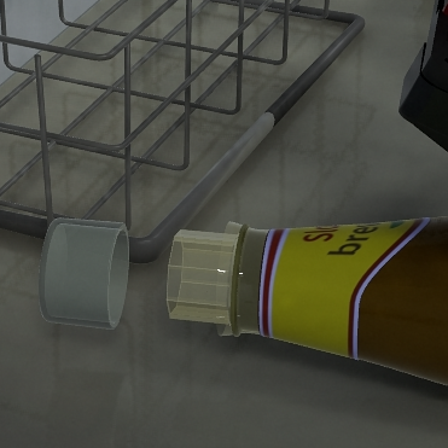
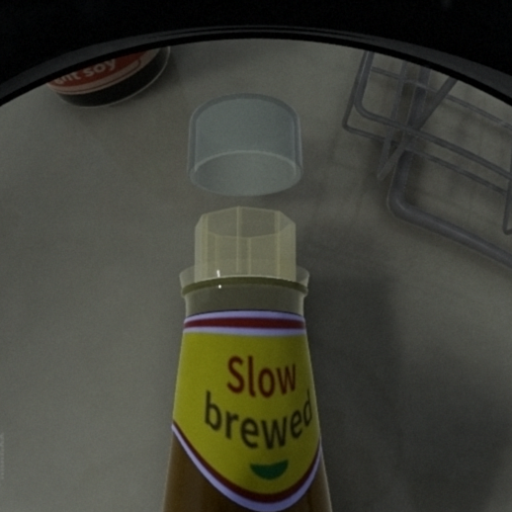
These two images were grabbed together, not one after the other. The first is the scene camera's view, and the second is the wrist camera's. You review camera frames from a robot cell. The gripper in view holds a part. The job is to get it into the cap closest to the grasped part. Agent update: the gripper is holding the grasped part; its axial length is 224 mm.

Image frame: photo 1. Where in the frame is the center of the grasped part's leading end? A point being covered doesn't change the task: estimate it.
(175, 273)

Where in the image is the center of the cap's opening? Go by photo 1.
(118, 276)

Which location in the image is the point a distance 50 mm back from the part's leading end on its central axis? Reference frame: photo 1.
(346, 289)

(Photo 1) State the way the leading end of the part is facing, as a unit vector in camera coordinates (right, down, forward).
[-0.97, -0.08, 0.23]

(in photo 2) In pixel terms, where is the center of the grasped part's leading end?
(244, 224)

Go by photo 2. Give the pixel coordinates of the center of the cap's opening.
(245, 175)

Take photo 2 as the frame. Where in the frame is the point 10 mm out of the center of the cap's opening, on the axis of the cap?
(245, 205)

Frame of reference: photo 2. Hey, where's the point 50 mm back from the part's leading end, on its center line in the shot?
(245, 405)

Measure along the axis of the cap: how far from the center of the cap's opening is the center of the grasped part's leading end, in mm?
17.1 mm

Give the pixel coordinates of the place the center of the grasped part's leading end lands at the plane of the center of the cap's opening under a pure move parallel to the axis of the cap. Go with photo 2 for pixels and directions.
(244, 171)

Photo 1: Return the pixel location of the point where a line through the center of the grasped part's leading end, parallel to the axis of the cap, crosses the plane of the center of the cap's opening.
(118, 268)

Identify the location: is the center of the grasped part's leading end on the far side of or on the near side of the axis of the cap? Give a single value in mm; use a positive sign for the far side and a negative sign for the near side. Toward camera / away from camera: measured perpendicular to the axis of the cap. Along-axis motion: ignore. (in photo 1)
-1.7

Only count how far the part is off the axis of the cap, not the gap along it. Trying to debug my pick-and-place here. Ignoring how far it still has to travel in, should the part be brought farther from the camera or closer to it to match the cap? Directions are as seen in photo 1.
Farther

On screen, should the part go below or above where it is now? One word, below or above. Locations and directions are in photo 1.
below

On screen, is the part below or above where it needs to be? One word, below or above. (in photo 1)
above

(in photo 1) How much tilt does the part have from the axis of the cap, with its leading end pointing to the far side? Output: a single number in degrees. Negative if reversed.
1

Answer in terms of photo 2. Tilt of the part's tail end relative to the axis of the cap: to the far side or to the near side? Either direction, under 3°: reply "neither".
neither
